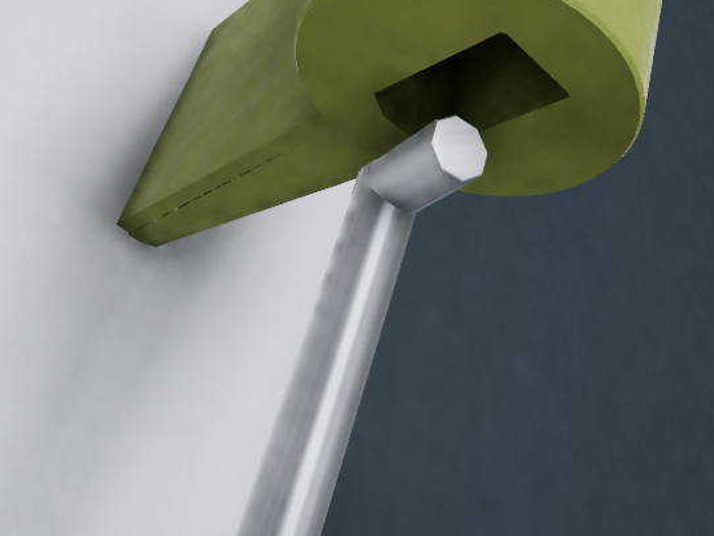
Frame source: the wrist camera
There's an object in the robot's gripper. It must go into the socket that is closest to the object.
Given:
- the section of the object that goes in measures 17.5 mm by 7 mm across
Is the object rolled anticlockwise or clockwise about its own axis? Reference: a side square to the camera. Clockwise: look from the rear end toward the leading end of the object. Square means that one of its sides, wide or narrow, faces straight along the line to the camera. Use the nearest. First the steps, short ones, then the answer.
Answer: Across its leading end, its midline runs from [397, 135] to [444, 164]
Square to the camera, that would run from [393, 141] to [449, 159]
So it's rolled about 25° clockwise
Final answer: Clockwise
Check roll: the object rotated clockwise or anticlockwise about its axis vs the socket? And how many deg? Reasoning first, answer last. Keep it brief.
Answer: Across its leading end, its midline runs from [397, 135] to [444, 164]
Matched to the socket, that would run from [400, 134] to [441, 166]
So it's rolled about 10° anticlockwise
Final answer: 10 degrees anticlockwise
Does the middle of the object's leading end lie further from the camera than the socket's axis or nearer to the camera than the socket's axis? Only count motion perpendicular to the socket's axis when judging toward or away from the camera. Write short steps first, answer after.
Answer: Leading end at [421, 150], socket at [461, 97]
Gap along the axis ≈ 4.3 mm
Pushed straight in, it lands at [430, 120]
Its miss has a component of 30.4 px further from the camera
Scale that way ≈ 5.42 px/mm
Offset = 30.4 / 5.42 = 5.6 mm
Final answer: Further
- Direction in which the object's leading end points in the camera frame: [0.26, -0.83, 0.49]
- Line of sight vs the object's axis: 56 degrees
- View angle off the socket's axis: 52 degrees
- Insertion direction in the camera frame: [0.26, -0.83, 0.49]
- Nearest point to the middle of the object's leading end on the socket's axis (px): [452, 129]
